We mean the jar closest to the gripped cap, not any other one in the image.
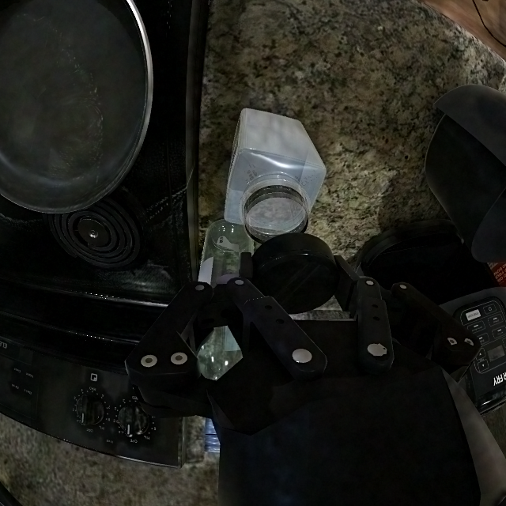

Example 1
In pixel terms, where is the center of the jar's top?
(276, 223)

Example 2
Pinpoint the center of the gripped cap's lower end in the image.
(292, 266)

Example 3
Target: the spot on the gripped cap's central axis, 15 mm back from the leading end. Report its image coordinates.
(294, 283)

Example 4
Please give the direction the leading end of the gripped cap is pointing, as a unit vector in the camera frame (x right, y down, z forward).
[-0.01, -0.65, 0.76]

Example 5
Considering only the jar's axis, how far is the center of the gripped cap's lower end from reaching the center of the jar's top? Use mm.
34 mm

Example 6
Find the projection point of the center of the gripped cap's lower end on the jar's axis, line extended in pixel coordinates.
(281, 258)

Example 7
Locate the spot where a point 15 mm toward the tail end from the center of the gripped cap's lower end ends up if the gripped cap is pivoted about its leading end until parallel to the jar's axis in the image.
(294, 284)

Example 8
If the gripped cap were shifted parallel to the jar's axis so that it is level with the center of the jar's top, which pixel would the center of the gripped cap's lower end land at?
(286, 231)

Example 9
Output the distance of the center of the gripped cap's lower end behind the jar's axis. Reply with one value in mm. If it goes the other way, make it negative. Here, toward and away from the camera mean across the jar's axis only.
8

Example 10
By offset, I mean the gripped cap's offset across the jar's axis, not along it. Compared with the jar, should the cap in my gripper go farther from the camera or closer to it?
It should go closer to the camera.

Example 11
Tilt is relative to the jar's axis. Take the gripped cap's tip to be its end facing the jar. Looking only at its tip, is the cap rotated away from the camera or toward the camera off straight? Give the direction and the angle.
Away from the camera, 6°

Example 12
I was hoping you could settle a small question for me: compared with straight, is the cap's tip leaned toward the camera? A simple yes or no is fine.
No

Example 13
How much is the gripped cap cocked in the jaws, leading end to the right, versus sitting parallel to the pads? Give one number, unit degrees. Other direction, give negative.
0

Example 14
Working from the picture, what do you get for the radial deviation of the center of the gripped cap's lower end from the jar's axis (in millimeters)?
10 mm
